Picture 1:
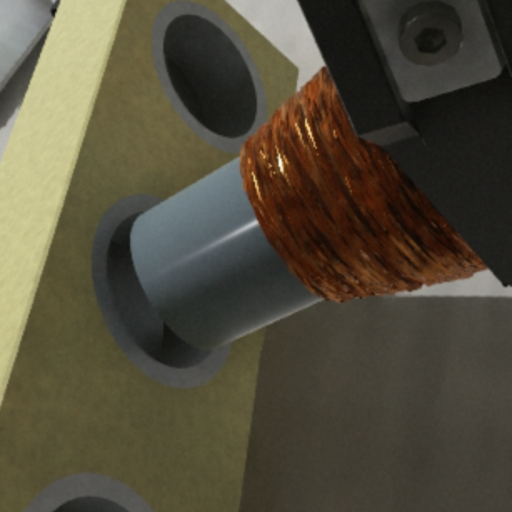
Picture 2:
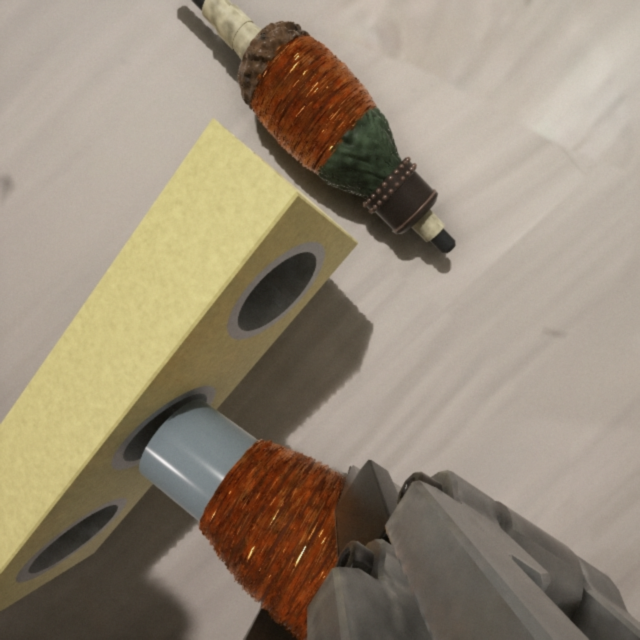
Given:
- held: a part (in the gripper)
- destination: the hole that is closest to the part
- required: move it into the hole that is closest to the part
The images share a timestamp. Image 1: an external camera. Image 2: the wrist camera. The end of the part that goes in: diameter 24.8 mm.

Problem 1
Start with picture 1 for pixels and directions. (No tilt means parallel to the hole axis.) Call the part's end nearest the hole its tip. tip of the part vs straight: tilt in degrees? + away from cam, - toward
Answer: -11°
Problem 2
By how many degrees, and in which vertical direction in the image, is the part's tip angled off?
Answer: 7° down
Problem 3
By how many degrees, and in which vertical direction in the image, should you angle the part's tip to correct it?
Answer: 7° up
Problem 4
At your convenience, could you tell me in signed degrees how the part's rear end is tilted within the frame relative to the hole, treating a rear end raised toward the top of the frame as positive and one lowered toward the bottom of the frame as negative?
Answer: +7°
